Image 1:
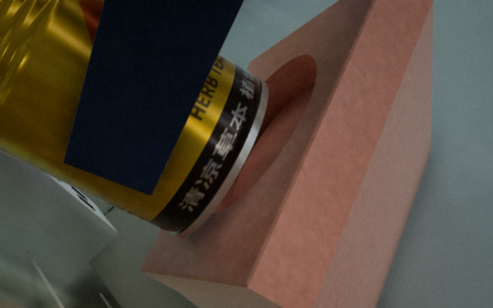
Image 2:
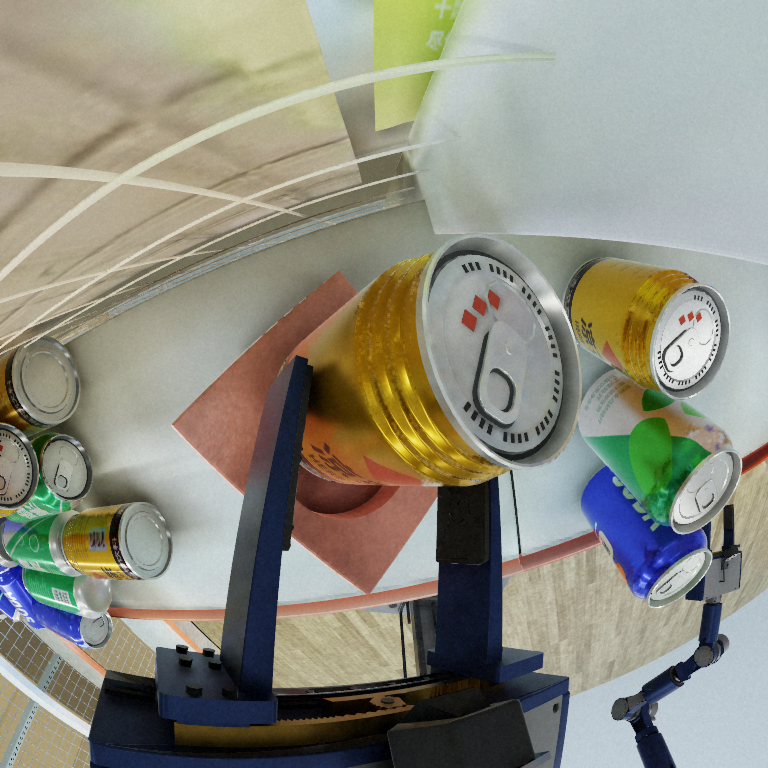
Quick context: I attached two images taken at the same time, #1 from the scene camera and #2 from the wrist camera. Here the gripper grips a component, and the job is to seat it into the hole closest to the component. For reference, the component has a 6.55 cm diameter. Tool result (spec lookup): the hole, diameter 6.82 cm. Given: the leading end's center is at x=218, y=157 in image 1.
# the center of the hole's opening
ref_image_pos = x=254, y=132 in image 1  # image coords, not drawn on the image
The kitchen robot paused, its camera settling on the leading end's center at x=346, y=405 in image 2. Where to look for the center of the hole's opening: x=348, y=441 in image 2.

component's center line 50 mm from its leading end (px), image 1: x=95, y=89
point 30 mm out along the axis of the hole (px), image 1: x=186, y=85
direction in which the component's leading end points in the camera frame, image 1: [0.84, 0.47, 0.28]
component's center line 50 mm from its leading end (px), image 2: x=418, y=380
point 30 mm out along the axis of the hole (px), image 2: x=386, y=441
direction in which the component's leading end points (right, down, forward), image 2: [-0.53, 0.21, 0.82]
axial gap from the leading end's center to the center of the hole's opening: 5.0 mm
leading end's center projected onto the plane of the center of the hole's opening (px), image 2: x=341, y=406
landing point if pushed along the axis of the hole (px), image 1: x=229, y=164

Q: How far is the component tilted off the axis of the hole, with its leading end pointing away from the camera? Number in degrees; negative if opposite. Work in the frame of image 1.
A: -1

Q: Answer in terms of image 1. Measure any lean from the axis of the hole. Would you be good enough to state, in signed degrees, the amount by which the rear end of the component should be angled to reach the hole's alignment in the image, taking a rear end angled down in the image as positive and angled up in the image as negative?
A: -4°

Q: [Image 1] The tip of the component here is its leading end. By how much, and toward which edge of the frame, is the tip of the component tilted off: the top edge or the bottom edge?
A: 4° toward the top edge

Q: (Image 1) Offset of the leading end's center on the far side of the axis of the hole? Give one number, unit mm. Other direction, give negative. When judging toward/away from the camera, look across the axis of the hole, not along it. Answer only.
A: 3.2

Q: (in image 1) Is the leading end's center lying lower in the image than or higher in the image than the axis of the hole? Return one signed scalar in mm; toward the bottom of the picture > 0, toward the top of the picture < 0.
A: 15.1

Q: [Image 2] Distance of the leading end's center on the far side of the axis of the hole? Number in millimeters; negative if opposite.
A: -1.8

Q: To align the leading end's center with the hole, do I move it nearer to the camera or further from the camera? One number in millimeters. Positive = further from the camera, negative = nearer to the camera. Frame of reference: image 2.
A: 1.8
